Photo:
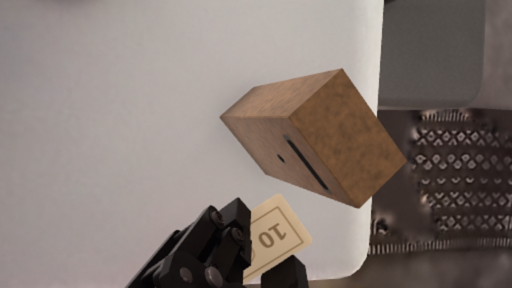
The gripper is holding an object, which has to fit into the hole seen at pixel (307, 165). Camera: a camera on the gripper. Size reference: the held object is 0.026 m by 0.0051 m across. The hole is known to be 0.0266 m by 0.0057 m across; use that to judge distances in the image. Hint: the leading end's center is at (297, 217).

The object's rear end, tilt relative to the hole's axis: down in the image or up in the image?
up
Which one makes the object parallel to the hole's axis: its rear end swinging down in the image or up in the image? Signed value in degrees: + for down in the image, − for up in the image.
11.3
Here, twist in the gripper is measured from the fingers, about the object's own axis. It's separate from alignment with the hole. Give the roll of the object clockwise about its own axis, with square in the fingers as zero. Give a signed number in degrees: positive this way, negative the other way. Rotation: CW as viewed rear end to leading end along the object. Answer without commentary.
-1.7
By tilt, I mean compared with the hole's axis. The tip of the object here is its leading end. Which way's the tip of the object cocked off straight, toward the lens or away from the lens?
Toward
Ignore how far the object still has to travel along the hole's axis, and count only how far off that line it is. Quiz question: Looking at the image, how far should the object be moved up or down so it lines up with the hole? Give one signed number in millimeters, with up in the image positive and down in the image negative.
+12.1 mm
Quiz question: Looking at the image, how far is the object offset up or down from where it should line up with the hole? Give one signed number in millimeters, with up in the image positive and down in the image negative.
-12.1 mm
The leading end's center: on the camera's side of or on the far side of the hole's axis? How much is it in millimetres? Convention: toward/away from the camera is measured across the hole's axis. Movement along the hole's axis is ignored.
7.6 mm to the far side
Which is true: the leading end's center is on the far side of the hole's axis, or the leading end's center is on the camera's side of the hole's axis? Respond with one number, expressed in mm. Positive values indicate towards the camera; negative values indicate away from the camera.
-7.6
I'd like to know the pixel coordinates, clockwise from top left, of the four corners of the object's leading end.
(279, 190), (312, 237), (314, 243), (281, 195)
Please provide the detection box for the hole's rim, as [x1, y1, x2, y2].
[287, 139, 328, 189]
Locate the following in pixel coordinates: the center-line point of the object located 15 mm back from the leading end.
(266, 236)
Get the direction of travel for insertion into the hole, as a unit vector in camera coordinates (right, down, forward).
[0.73, -0.65, 0.20]
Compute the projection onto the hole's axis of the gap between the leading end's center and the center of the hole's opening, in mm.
16.2
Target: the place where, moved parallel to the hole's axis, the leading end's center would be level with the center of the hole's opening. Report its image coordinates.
(325, 190)
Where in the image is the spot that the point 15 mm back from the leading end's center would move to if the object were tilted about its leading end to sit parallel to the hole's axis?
(270, 243)
